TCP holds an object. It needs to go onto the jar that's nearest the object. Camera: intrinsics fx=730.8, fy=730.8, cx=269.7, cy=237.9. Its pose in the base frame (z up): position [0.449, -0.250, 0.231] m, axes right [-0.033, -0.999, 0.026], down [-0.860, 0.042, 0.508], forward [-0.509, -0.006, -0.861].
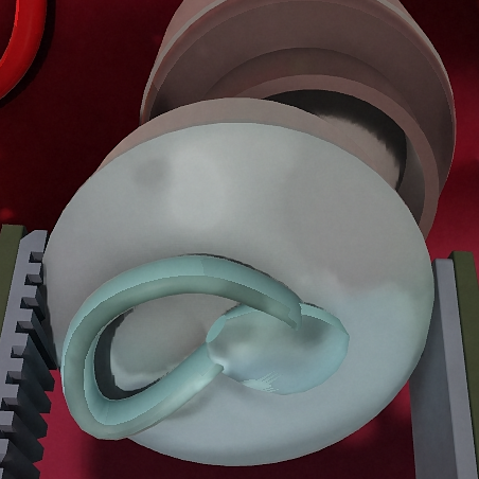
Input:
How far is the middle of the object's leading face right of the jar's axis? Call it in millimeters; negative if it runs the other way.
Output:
-14.7
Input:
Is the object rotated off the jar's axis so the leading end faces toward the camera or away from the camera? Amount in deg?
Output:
Away, 5 degrees
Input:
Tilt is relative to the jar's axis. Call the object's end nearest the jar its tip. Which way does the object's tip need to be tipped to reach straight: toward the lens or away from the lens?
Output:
Toward the lens, by 5°.
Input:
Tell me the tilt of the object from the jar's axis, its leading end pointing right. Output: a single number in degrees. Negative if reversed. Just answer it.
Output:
-1
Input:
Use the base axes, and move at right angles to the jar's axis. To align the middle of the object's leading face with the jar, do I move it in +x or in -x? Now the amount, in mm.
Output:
+x, 2.3 mm
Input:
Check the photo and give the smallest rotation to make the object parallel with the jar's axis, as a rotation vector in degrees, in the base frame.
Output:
[-1, -6, 0]
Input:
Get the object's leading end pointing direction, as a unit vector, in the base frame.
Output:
[-0.10, 0.01, -1.00]
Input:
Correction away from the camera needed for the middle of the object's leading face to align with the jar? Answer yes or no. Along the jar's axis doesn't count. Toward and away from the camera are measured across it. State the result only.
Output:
No
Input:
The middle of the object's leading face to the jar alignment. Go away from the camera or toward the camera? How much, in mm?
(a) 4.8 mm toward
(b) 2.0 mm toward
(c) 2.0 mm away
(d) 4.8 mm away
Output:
b
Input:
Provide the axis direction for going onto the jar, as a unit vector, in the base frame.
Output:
[0.00, 0.00, -1.00]
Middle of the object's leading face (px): [239, 256]
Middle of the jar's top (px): [307, 203]
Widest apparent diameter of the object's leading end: 325 px
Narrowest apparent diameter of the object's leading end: 291 px
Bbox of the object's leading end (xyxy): [75, 96, 399, 388]
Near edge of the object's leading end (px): [224, 96]
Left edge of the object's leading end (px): [77, 267]
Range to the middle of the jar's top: 15.8 cm
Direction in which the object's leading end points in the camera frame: [-0.03, -0.42, 0.91]
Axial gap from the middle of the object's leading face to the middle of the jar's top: 16.6 mm
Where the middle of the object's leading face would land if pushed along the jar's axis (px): [239, 215]
